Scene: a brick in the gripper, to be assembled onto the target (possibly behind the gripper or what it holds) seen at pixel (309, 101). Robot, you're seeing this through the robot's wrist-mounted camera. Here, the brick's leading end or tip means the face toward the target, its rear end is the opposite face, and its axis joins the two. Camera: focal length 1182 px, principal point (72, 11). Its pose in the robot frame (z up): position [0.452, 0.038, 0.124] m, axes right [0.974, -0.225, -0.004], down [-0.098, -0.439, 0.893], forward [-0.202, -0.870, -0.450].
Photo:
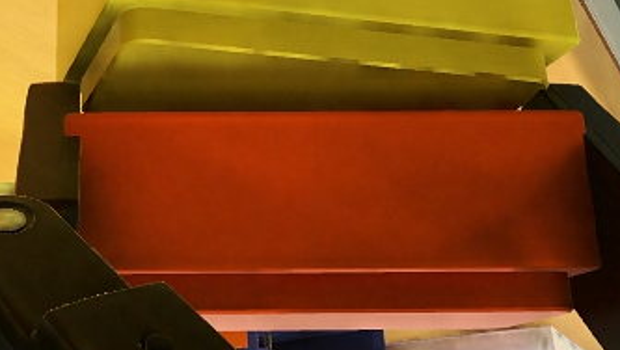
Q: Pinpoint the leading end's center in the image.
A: (300, 140)

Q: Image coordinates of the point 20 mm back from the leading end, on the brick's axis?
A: (311, 291)

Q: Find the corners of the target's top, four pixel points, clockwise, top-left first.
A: (125, 38), (562, 83), (457, 152), (75, 118)

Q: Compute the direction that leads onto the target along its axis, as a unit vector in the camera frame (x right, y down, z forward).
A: [0.00, -0.89, 0.45]

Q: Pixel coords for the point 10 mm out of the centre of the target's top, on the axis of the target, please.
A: (316, 172)

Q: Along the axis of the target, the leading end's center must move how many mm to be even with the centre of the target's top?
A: 4.8 mm

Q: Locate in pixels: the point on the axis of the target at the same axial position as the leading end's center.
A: (312, 134)

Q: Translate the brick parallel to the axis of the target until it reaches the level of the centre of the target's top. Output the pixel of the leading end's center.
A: (297, 107)

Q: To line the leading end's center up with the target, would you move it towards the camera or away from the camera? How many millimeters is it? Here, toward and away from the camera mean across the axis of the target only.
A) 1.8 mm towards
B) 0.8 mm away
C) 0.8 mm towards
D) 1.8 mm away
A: A

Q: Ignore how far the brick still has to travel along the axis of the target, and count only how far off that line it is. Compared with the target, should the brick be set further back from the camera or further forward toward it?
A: Further forward

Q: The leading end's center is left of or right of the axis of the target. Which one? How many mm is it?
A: Left, 1.7 mm

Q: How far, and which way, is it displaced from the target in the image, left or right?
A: 1.7 mm left

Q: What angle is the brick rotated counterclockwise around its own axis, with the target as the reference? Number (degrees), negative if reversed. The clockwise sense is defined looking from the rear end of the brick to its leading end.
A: +12

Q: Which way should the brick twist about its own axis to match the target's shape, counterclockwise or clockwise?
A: Clockwise

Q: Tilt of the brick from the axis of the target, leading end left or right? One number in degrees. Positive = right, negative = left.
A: +1

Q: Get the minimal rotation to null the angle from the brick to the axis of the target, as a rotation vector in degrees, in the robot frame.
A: [-7, 1, 0]

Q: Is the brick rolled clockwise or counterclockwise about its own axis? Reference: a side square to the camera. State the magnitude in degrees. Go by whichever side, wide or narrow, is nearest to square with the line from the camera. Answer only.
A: Clockwise, 12°

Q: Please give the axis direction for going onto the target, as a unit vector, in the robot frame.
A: [0.00, 0.00, -1.00]

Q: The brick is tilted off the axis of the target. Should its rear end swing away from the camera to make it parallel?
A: No

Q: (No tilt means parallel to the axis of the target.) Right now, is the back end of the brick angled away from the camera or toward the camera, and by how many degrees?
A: Away from the camera, 7 degrees
